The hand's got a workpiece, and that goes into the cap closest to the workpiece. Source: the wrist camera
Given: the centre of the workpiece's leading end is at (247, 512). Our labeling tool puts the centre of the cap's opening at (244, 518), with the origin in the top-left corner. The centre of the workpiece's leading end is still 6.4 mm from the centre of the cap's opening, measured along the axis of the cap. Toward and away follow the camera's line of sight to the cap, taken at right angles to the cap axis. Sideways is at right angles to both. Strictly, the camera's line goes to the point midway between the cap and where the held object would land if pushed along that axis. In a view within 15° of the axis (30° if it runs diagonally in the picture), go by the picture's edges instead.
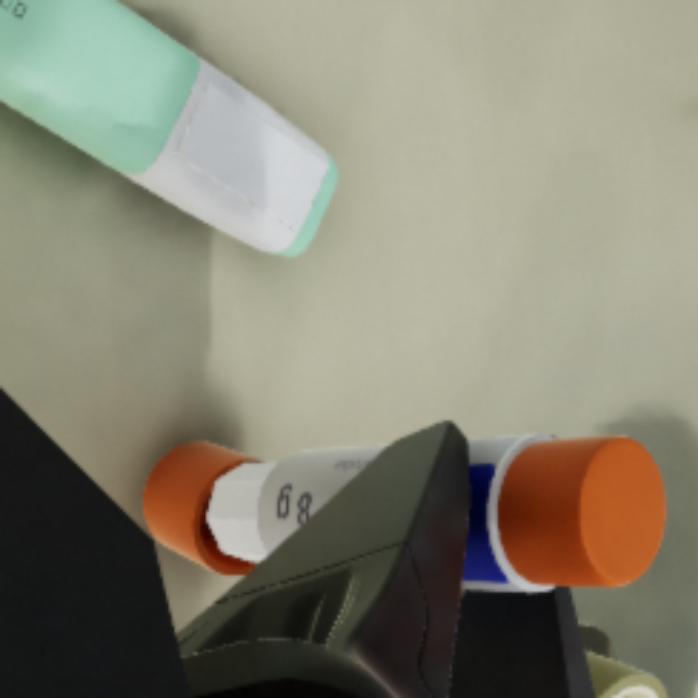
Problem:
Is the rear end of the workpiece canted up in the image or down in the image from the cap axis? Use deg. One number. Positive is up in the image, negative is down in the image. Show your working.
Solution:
Leading end at (247, 512)
50 mm back along its center line: (461, 514)
If it were straight, that would be at (451, 592)
The difference has a component of 76.6 px up in the image
At about 7.34 px/mm, that's 76.6 / 7.34 = 10.4 mm
Its rear end leans asin(10.4 / 50) = 12° that way, so its leading end points down in the image
So: 12
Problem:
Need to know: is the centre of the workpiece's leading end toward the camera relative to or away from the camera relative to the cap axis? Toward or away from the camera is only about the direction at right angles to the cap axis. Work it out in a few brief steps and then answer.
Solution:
Leading end at (247, 512), cap at (244, 518)
Gap along the axis ≈ 6.4 mm
Pushed straight in, it lands at (227, 503)
Its miss has a component of 21.7 px toward the camera
Scale that way ≈ 4.6 px/mm
Offset = 21.7 / 4.6 = 4.7 mm
So: Toward
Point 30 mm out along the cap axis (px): (351, 562)
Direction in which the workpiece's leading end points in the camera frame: [-0.52, 0.22, 0.83]
